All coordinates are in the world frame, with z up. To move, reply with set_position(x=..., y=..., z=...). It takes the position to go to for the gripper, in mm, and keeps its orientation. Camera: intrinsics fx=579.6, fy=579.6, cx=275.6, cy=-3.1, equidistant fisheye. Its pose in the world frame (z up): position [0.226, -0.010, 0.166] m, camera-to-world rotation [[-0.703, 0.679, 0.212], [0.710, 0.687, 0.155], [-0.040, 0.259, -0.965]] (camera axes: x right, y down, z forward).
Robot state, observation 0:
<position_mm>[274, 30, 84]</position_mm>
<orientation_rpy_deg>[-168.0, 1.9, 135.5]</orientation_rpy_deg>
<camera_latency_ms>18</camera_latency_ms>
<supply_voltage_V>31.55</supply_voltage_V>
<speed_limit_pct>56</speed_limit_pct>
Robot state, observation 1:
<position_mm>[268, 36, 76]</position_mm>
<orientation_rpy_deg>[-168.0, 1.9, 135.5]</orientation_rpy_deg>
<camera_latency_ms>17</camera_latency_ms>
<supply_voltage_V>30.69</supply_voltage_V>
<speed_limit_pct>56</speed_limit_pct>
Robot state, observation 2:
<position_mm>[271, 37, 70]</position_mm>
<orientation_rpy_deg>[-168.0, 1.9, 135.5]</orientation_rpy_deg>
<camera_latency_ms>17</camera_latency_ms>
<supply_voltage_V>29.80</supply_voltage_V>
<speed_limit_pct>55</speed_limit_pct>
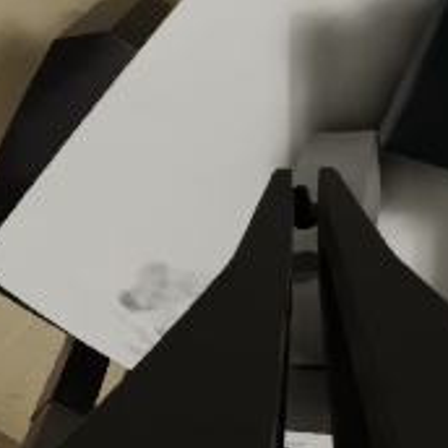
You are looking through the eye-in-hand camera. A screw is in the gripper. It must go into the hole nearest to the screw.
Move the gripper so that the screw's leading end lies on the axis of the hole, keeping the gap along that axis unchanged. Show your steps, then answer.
Now at [271, 37, 70]
Move by [3, -2, -7]
x: 271 + 3 = 274
y: 37 - 2 = 35
z: 70 - 7 = 63
Final answer: set_position(x=274, y=35, z=63)
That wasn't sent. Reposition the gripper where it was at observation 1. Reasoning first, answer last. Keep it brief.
Now at [271, 37, 70]
Move by [-3, -1, 6]
x: 271 - 3 = 268
y: 37 - 1 = 36
z: 70 + 6 = 76
Final answer: set_position(x=268, y=36, z=76)
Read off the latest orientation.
[-168.0, 1.9, 135.5]
